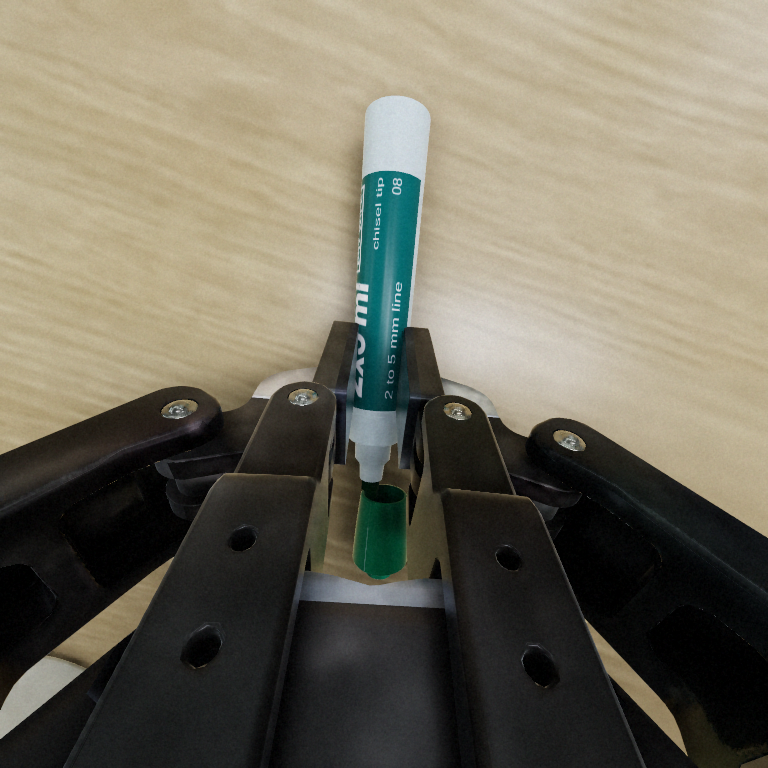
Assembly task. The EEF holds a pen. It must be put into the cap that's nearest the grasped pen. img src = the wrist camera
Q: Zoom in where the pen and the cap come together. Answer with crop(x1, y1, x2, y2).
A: crop(290, 400, 430, 540)
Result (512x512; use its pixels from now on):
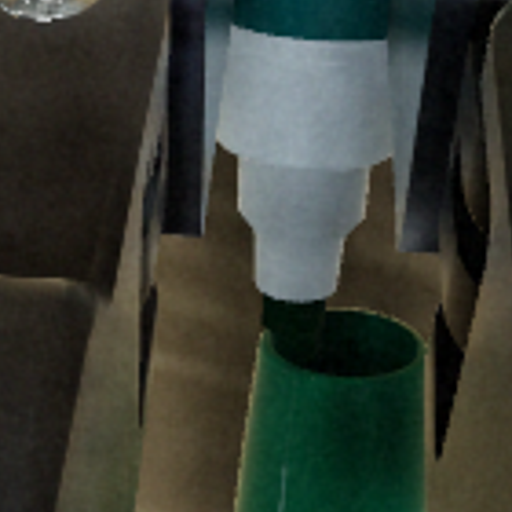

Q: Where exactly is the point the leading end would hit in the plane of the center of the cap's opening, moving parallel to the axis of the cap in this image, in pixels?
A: [301, 350]

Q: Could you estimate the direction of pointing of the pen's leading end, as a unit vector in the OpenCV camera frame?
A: [-0.08, 0.99, 0.15]

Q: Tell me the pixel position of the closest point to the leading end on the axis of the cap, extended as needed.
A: [344, 340]

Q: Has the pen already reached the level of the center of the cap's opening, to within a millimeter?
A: Yes

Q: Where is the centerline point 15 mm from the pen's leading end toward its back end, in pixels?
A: [314, 188]

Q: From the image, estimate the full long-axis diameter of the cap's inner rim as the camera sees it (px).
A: 148

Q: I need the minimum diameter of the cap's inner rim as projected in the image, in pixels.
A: 66

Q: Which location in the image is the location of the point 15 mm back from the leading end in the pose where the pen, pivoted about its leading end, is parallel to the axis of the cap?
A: [313, 187]

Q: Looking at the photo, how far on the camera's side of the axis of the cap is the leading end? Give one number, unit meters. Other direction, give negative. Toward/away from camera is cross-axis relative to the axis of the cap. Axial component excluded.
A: 0.0024

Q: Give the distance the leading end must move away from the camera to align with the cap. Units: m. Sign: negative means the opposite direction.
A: 0.0024

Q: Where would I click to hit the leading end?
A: [301, 349]

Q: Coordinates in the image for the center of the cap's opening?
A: [344, 341]
